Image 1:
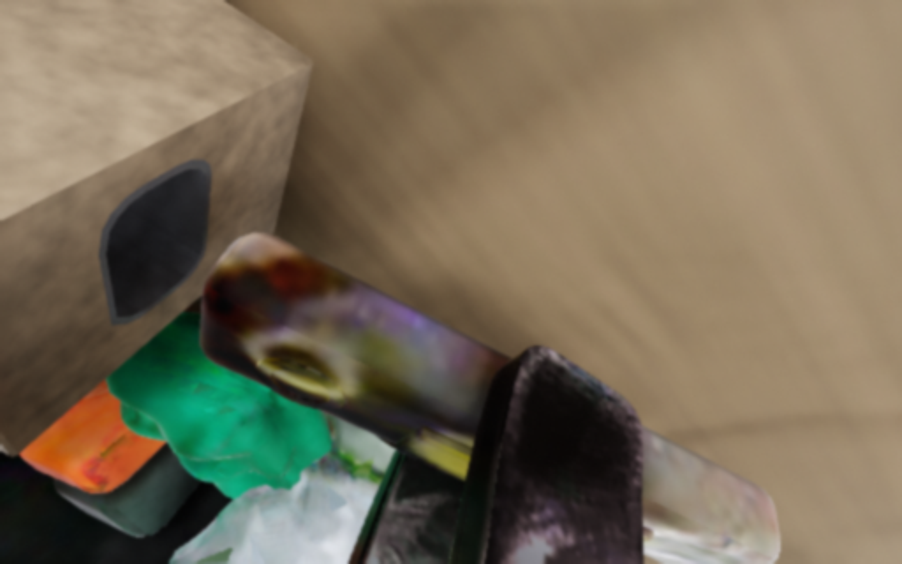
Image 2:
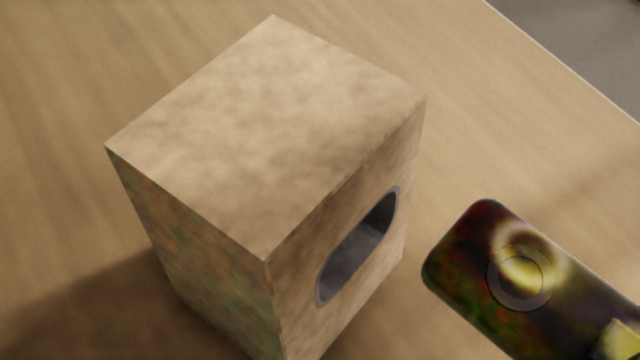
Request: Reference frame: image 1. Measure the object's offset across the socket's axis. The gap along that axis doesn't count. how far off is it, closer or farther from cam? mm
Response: closer, 13.9 mm
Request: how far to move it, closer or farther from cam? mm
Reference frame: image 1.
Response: farther, 13.9 mm
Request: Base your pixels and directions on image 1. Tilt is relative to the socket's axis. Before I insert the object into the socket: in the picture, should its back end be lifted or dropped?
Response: Dropped
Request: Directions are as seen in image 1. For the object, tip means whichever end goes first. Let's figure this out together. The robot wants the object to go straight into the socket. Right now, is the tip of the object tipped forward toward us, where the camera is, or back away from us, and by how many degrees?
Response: Forward toward us, 7 degrees.
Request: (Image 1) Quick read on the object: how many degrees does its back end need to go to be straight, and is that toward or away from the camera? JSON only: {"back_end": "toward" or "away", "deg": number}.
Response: {"back_end": "toward", "deg": 7}
